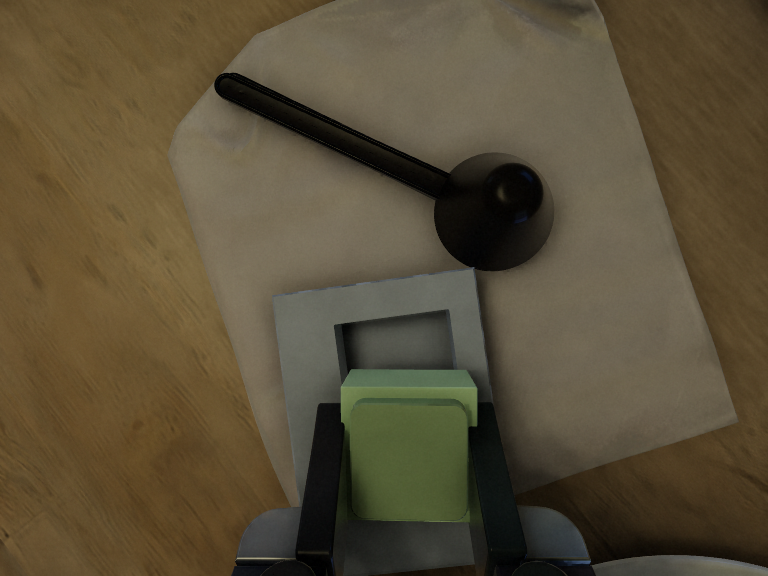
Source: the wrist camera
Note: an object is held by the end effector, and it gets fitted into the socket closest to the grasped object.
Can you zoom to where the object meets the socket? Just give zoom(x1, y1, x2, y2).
zoom(240, 210, 580, 550)
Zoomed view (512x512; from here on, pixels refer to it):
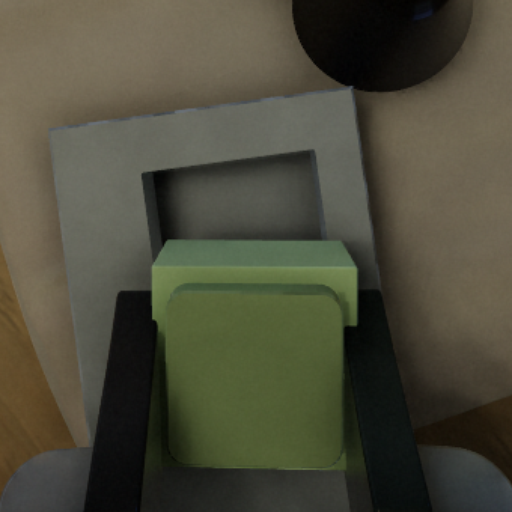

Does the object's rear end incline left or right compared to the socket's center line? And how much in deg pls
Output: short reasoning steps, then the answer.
Leading end at (254, 326)
20 mm back along its center line: (253, 369)
If it were straight, that would be at (253, 363)
The difference has a component of 0.3 px right
At about 6.51 px/mm, that's 0.3 / 6.51 = 0.0 mm
Its rear end leans asin(0.0 / 20) = 0° that way
Answer: 0 degrees

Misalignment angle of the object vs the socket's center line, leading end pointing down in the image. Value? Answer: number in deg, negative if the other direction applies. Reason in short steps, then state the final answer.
Leading end at (254, 326)
20 mm back along its center line: (253, 369)
If it were straight, that would be at (253, 363)
The difference has a component of 6.6 px down in the image
At about 6.54 px/mm, that's 6.6 / 6.54 = 1.0 mm
Its rear end leans asin(1.0 / 20) = 3° that way, so its leading end points up in the image
Answer: -3

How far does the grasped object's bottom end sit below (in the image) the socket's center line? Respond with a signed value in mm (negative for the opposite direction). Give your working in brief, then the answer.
Leading end at (254, 326), socket at (239, 248)
Gap along the axis ≈ 4.4 mm
Pushed straight in, it lands at (254, 320)
Its miss has a component of 71.7 px down in the image
Scale that way ≈ 5.33 px/mm
Offset = 71.7 / 5.33 = 13.5 mm
Answer: +13.5

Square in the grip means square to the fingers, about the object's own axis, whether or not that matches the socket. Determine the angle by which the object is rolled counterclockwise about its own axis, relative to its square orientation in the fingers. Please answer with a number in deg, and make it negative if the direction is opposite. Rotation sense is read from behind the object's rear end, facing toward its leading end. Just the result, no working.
-1

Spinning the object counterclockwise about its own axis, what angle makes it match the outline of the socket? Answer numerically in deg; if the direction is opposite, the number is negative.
+8
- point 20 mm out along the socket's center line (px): (236, 269)
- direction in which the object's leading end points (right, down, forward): [0.05, -0.03, 1.00]
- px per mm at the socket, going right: 5.3
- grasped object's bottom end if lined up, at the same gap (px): (238, 252)
